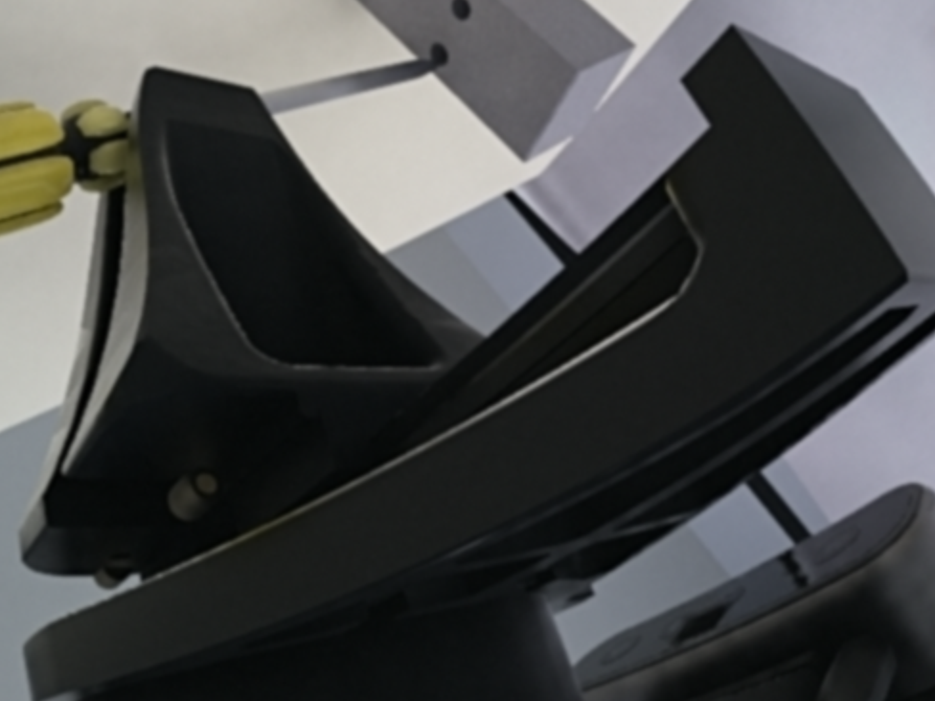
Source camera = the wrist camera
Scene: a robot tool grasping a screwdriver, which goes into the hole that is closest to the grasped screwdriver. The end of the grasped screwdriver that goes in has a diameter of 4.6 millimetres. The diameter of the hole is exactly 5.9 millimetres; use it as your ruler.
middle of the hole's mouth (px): (439, 54)
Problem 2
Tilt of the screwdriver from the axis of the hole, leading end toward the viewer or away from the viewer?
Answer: away
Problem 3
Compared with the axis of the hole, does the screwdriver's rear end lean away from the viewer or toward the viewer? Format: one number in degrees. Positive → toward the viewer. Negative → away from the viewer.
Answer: +13
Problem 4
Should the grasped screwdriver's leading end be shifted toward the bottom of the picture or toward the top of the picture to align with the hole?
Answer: up
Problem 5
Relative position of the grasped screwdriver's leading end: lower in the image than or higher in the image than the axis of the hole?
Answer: lower
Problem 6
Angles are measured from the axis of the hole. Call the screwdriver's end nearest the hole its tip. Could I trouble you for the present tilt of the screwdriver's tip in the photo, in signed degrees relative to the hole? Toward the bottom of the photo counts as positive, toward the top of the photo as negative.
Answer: +4°
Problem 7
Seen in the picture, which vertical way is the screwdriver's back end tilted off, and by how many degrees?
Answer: Up, 4°
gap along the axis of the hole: 1.7 mm
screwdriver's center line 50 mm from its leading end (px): (298, 96)
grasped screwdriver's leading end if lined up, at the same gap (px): (434, 56)
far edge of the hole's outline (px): (431, 57)
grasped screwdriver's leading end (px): (436, 64)
